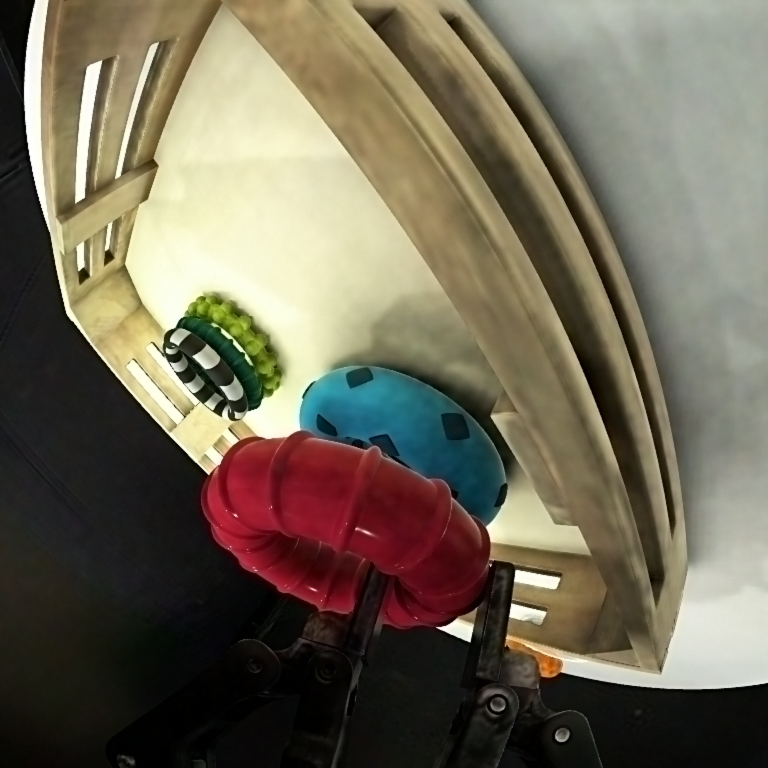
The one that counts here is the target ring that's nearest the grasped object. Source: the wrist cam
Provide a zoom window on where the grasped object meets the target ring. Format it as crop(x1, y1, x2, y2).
crop(200, 200, 610, 610)
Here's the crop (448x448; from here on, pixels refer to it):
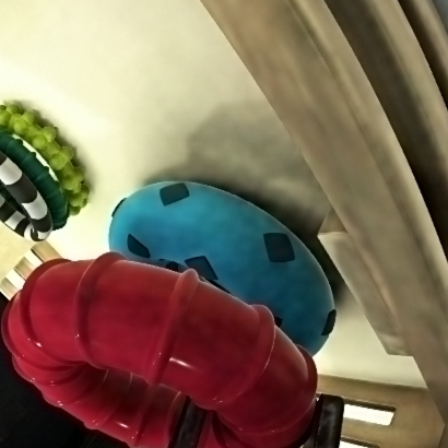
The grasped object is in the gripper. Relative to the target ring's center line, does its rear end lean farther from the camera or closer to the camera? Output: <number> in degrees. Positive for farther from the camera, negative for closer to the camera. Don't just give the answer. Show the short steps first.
If it were straight, the grasped object would be seen about 75° from end-on
It's seen about 63° from end-on
Its rear end leans 75 - 63 = 12° closer to the camera, so its leading end points farther from the camera
=> -12
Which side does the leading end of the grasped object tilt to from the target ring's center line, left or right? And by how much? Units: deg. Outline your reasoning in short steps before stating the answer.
Leading end at (169, 343)
20 mm back along its center line: (147, 398)
If it were straight, that would be at (133, 394)
The difference has a component of 13.7 px right
At about 3.4 px/mm, that's 13.7 / 3.4 = 4.0 mm
Its rear end leans asin(4.0 / 20) = 12° that way, so its leading end points left
=> 12° left
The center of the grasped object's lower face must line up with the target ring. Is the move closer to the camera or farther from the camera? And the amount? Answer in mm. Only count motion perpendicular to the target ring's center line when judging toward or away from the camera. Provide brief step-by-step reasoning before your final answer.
Leading end at (169, 343), target ring at (195, 314)
Gap along the axis ≈ 21.5 mm
Pushed straight on, it lands at (204, 291)
Its miss has a component of 24.2 px closer to the camera
Scale that way ≈ 1.01 px/mm
Offset = 24.2 / 1.01 = 24.0 mm
=> 24.0 mm farther
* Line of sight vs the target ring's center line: 70°
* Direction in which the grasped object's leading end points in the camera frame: [0.28, -0.63, 0.72]
